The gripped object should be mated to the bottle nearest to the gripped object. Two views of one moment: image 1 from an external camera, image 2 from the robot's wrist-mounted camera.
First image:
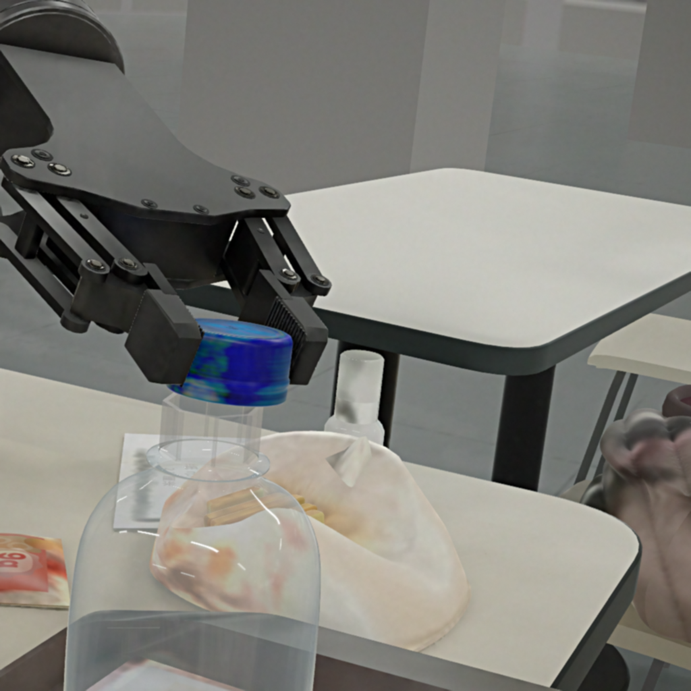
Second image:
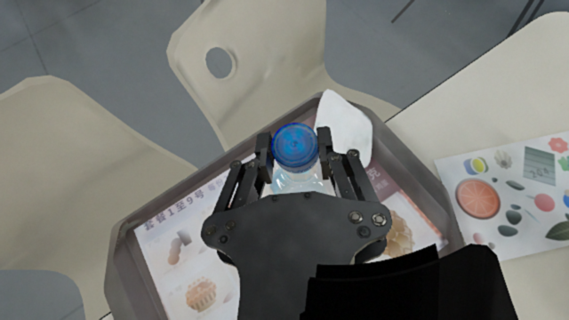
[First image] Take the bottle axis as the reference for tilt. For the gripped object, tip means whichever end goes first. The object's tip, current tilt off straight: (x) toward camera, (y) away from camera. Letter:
x
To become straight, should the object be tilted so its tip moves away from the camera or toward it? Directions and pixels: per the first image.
It should be tilted so its tip moves away from the camera.
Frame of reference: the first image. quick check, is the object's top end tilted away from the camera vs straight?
yes
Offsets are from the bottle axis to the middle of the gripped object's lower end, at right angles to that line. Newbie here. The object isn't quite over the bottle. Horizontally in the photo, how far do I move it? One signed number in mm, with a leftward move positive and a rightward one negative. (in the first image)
+3 mm
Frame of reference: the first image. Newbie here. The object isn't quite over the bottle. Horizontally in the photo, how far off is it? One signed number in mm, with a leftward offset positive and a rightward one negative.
-3 mm
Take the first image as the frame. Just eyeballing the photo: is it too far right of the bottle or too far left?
It's too far right.
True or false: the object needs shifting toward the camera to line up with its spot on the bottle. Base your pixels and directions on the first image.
False
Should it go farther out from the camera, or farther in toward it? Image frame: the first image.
Farther out from the camera, 2 mm.
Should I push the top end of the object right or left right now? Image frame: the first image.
Left
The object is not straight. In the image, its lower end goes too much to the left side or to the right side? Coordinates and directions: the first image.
left
